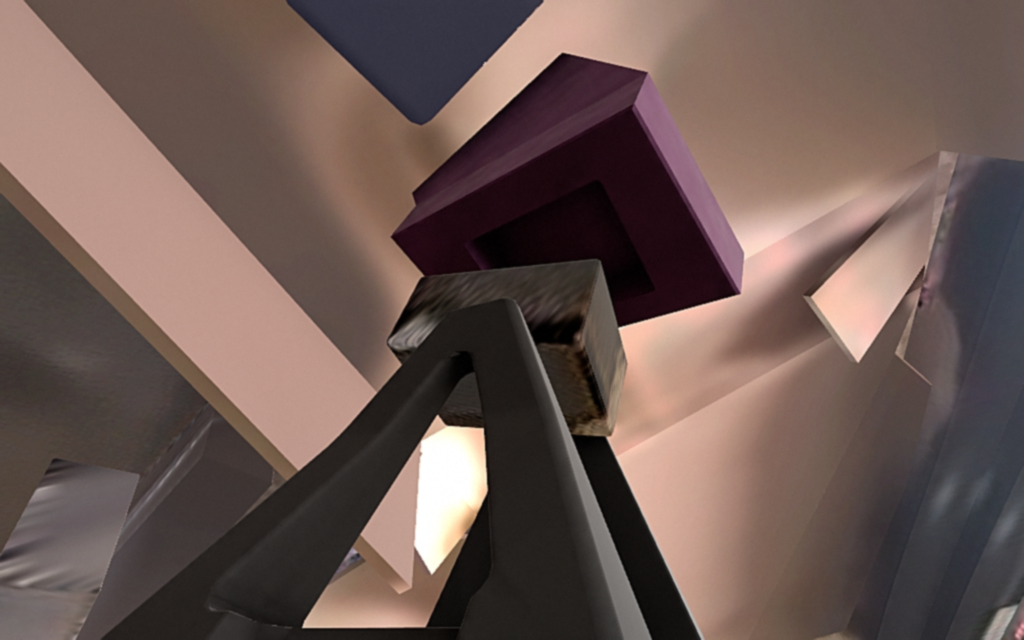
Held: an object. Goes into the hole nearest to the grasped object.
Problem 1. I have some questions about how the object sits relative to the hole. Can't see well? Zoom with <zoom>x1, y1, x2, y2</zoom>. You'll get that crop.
<zoom>390, 50, 760, 420</zoom>
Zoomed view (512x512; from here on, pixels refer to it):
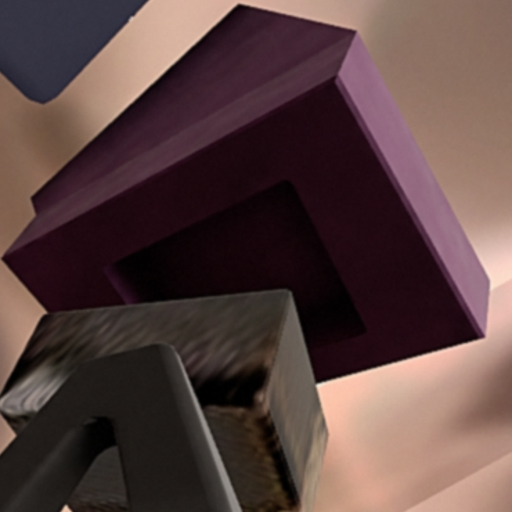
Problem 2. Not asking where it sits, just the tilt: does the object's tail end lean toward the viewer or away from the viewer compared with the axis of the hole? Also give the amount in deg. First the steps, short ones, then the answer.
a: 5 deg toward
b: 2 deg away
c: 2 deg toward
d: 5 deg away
Leading end at (188, 370)
10 mm back along its center line: (169, 418)
If it were straight, that would be at (168, 413)
The difference has a component of 3.4 px away from the viewer
At about 4.07 px/mm, that's 3.4 / 4.07 = 0.8 mm
Its tail end leans asin(0.8 / 10) = 5° that way, so its leading end points toward the viewer
Answer: d
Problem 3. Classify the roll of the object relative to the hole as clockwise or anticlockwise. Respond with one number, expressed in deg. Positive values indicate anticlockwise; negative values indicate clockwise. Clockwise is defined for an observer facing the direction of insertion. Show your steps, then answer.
Across its leading end, its midline runs from (75, 376) to (321, 364)
Matched to the hole, that would run from (94, 398) to (305, 336)
So it's rolled about 16° clockwise
Answer: -16
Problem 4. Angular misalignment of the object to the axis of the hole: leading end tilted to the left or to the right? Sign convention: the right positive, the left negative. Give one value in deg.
-3
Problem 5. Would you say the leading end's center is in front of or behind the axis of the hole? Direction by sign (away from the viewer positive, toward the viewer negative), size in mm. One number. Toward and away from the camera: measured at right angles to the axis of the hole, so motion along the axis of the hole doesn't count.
-6.1
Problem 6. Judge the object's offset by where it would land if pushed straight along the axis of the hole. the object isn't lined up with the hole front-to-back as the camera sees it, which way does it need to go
back, away from the camera
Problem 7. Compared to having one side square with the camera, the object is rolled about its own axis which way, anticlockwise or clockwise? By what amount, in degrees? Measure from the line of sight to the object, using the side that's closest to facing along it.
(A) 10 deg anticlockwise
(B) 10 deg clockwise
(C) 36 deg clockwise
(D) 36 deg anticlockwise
D
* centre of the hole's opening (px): (230, 298)
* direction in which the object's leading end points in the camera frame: [0.30, -0.74, 0.60]
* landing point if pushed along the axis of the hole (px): (233, 272)
